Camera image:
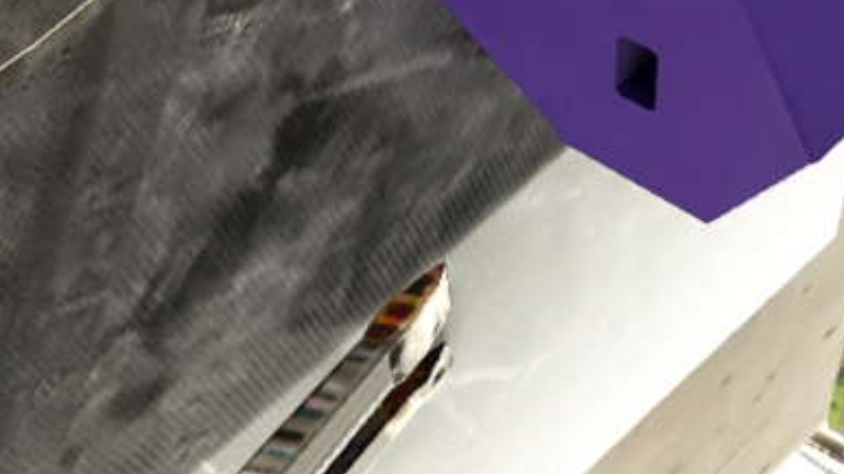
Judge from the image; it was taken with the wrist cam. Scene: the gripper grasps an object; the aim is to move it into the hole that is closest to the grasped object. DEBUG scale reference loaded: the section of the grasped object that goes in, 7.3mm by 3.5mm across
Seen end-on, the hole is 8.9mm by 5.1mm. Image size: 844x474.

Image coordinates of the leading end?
(446, 283)
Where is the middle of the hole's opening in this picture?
(636, 74)
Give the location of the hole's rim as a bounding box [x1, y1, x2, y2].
[615, 33, 658, 113]
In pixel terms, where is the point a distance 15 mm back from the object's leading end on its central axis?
(354, 389)
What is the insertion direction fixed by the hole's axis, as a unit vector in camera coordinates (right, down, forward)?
[0.75, -0.64, 0.17]
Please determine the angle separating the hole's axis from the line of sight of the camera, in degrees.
57.0
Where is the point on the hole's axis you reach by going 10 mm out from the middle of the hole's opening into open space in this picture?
(570, 132)
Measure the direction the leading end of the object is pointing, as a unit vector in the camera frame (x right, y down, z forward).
[0.66, -0.69, 0.29]
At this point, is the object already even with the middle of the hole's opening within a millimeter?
No
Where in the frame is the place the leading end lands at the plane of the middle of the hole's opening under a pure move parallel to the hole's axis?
(672, 82)
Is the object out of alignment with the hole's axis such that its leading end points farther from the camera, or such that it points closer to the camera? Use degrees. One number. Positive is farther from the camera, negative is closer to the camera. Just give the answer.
+6.0
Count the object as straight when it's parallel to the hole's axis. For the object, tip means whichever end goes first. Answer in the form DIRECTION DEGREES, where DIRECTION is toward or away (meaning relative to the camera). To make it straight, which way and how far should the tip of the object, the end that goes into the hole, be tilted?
toward 6.0
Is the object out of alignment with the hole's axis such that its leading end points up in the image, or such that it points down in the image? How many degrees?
6.4 deg up
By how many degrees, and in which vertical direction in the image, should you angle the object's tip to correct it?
6.4° down
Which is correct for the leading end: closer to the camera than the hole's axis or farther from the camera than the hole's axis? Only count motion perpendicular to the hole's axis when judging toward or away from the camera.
Closer
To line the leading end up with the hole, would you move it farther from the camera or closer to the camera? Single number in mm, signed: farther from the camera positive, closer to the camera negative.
+3.4
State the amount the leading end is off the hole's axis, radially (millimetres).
4.6
